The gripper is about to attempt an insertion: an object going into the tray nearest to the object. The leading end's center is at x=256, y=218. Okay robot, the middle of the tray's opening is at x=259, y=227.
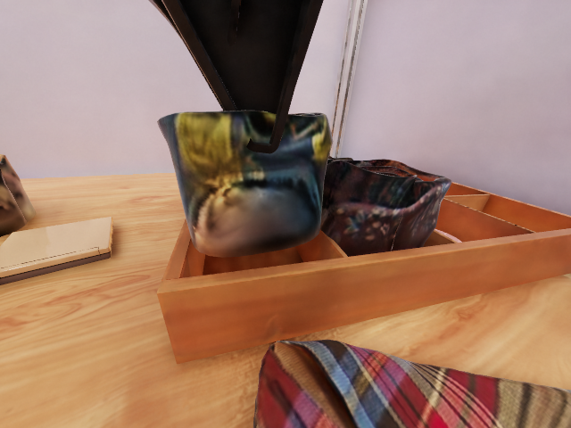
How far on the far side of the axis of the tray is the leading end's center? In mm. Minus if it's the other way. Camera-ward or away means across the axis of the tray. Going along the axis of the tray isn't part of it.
5.6

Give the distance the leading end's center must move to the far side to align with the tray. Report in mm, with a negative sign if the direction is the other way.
-5.6

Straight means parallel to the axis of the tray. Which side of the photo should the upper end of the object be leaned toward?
The right.

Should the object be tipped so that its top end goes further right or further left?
right

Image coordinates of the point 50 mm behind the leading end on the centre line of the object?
x=249, y=139

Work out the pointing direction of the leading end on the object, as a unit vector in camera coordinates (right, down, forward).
[0.01, 0.90, 0.44]

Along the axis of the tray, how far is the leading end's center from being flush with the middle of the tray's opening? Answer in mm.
4.4 mm
